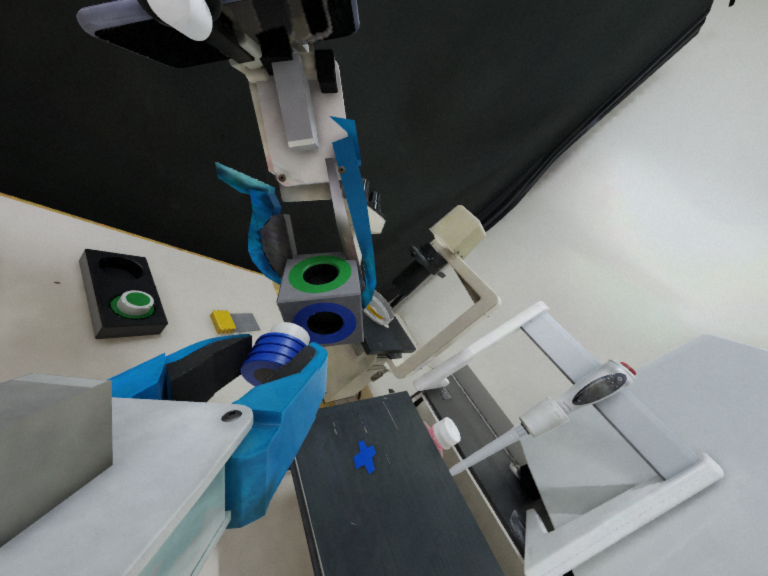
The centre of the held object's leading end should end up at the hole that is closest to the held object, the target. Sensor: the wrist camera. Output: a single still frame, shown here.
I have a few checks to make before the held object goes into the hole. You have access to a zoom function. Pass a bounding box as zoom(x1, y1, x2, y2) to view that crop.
zoom(200, 250, 380, 430)
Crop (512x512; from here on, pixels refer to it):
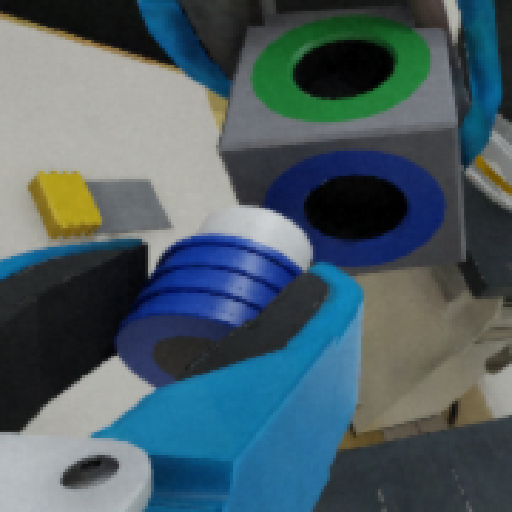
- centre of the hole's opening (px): (356, 213)
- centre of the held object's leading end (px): (258, 241)
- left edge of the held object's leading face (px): (202, 230)
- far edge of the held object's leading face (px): (257, 274)
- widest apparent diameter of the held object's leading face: 114 px
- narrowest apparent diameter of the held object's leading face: 67 px
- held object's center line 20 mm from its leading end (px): (231, 299)
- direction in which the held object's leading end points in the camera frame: [0.05, -0.62, 0.78]
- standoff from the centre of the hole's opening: 16.9 mm
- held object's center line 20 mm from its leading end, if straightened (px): (249, 300)
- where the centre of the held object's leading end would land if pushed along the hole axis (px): (264, 198)
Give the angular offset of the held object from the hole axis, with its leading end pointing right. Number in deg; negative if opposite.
13
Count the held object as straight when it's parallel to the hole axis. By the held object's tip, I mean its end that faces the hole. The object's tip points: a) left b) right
b
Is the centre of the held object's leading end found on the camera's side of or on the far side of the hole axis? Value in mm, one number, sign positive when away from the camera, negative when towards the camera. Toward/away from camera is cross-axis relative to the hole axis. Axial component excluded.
-5.6
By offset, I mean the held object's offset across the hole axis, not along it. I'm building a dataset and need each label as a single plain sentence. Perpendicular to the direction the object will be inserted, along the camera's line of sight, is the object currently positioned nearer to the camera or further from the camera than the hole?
It is positioned nearer to the camera.
